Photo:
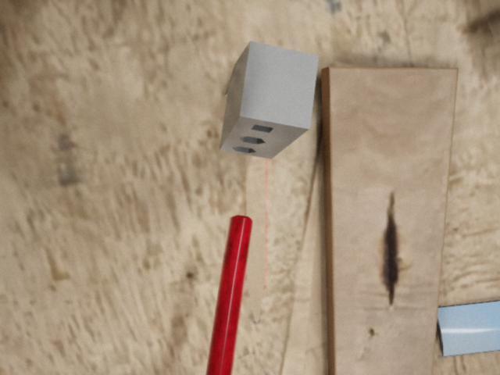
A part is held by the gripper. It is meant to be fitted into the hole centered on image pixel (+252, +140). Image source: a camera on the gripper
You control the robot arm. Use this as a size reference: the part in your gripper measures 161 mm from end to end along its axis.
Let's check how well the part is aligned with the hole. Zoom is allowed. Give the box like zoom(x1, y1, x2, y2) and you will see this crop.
zoom(60, 50, 350, 340)
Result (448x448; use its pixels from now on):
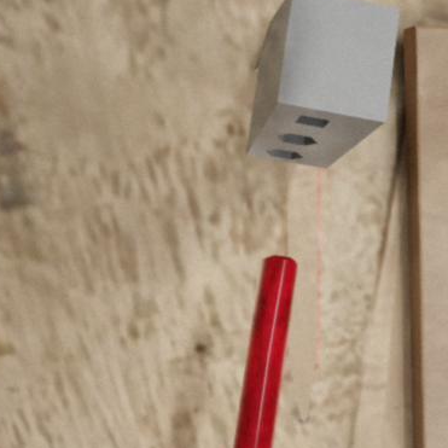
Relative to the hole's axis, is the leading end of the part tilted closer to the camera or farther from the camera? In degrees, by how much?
6° farther
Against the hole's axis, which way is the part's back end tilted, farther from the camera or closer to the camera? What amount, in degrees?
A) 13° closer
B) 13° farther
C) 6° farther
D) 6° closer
D
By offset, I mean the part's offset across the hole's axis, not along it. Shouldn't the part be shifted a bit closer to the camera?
No
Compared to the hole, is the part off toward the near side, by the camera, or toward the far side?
Toward the near side, 9.5 mm.
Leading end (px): [280, 258]
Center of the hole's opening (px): [296, 139]
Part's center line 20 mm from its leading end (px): [268, 335]
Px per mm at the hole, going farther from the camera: 0.9
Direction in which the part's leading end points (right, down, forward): [0.14, -0.96, 0.24]
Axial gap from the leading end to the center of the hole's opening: 34.2 mm
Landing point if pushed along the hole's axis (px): [297, 130]
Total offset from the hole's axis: 9.5 mm
